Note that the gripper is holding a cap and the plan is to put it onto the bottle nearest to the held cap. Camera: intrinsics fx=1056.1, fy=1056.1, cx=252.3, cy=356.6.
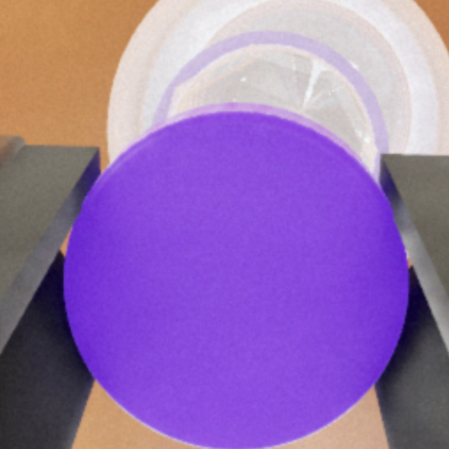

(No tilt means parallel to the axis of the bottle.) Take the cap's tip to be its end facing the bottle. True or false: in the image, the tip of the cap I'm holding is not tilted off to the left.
False
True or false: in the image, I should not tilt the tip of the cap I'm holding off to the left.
True
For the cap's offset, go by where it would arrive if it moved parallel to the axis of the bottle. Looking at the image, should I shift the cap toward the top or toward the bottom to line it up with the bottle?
Shift it toward the top of the image.
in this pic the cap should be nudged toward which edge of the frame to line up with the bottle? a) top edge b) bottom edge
a
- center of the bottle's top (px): (264, 161)
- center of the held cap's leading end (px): (238, 268)
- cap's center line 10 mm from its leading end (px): (236, 287)
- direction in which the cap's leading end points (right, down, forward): [0.00, -0.26, 0.97]
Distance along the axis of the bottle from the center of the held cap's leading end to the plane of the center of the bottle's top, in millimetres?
Unclear from nearly end-on: probably 16 to 30 mm. A look from the side would settle it.
